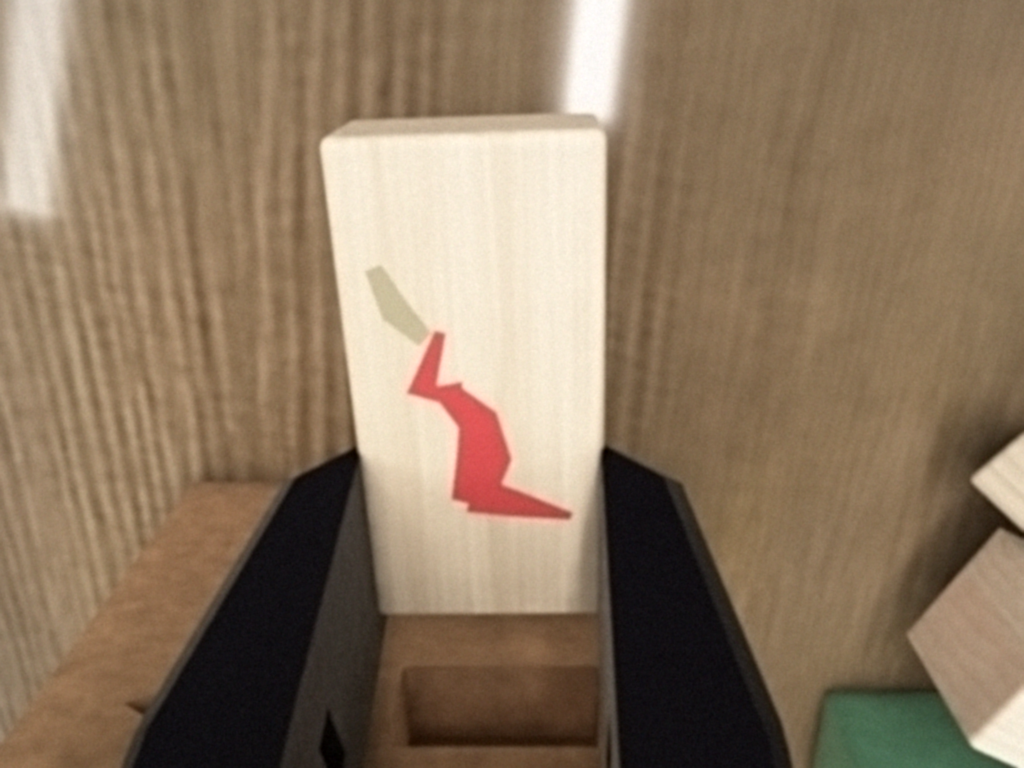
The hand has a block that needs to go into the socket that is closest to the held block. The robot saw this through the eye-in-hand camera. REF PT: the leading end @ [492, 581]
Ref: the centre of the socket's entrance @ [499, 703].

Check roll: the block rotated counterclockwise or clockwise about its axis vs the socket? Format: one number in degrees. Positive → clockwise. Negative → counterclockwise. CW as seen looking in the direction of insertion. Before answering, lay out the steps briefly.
Across its leading end, its midline runs from [387, 582] to [599, 580]
Matched to the socket, that would run from [387, 583] to [599, 580]
So it's rolled about 0°
Answer: 0
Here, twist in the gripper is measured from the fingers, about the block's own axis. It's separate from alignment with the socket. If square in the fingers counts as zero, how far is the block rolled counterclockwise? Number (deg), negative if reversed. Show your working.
Across its leading end, its midline runs from [387, 582] to [599, 580]
Square in the fingers, that would run from [387, 581] to [599, 582]
So it's rolled about 1° counterclockwise
Answer: 1
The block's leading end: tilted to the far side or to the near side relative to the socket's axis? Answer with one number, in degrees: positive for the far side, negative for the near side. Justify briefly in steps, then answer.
If it were straight, the block would be seen about 53° from end-on
It's seen about 53° from end-on
Its rear end leans 53 - 53 = 0°
Answer: 0
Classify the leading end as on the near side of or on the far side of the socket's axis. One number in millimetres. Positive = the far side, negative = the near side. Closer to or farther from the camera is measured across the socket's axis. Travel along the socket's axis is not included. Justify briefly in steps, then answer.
Leading end at [492, 581], socket at [499, 703]
Gap along the axis ≈ 18.9 mm
Pushed straight in, it lands at [497, 693]
Its miss has a component of 10.1 px to the far side
Scale that way ≈ 5.34 px/mm
Offset = 10.1 / 5.34 = 1.9 mm
Answer: 1.9
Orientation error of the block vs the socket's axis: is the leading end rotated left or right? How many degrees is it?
1 degree right
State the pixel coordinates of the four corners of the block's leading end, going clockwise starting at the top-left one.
[395, 551], [595, 549], [602, 616], [377, 618]
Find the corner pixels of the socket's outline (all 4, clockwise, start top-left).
[402, 665], [599, 665], [608, 746], [386, 746]
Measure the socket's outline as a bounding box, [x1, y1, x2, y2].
[386, 665, 608, 746]
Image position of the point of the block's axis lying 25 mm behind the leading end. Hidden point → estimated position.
[482, 409]
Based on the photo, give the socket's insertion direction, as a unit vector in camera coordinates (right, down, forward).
[0.02, 0.92, 0.40]
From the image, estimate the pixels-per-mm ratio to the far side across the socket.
5.4
